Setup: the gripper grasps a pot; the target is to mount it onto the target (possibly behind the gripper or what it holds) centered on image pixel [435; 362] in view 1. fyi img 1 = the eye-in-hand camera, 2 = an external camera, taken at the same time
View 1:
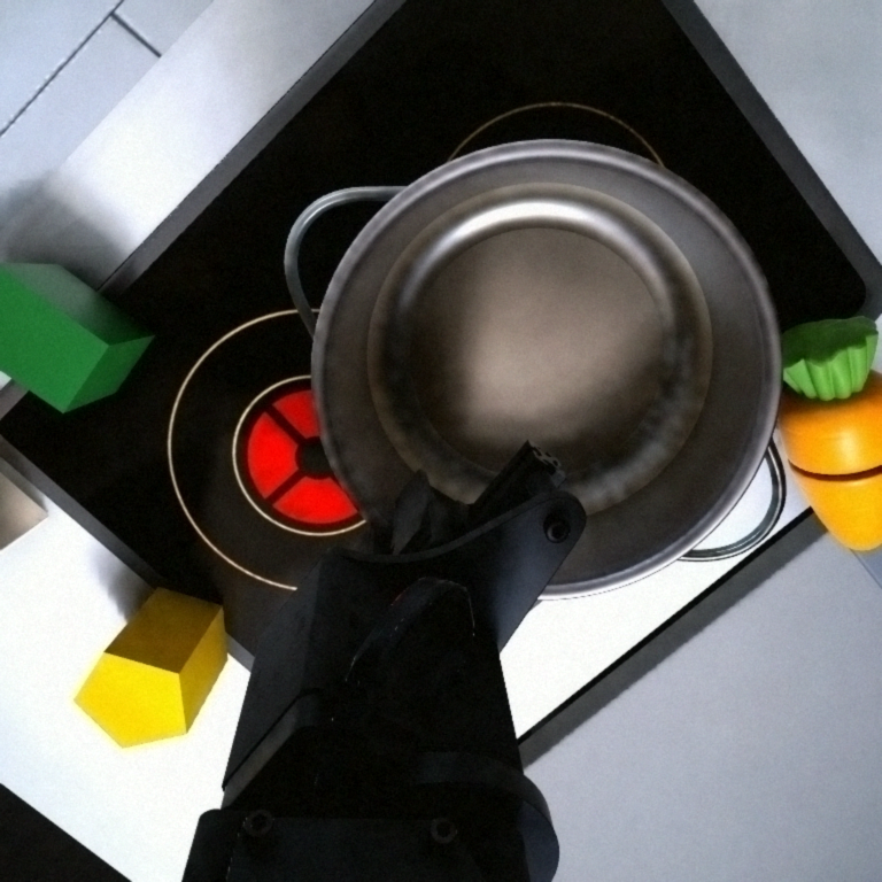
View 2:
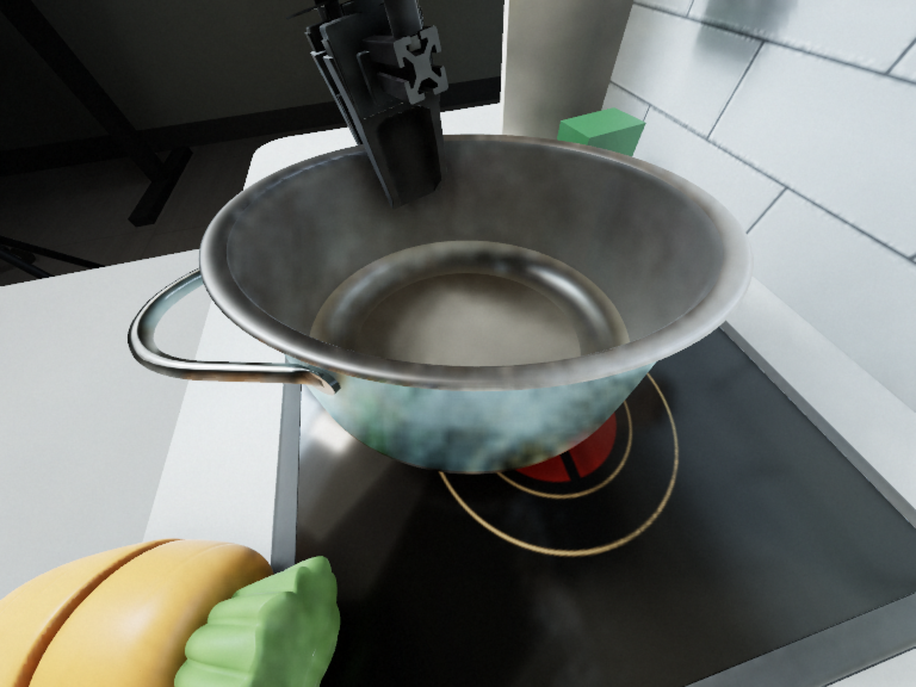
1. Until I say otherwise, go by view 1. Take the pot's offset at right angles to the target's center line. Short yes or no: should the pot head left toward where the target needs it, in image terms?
Yes

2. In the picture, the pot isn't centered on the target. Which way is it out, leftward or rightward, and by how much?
Rightward, 32.5 mm

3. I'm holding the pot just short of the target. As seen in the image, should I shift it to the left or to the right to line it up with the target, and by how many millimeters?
To the left, 32.5 mm

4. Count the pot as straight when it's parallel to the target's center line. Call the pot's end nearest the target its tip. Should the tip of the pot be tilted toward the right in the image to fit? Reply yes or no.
no

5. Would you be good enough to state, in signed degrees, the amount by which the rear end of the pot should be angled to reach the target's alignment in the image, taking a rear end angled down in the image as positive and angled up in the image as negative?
-2°

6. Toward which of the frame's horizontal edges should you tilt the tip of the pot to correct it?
Toward the bottom edge

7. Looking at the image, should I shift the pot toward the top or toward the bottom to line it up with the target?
Shift it toward the bottom of the image.
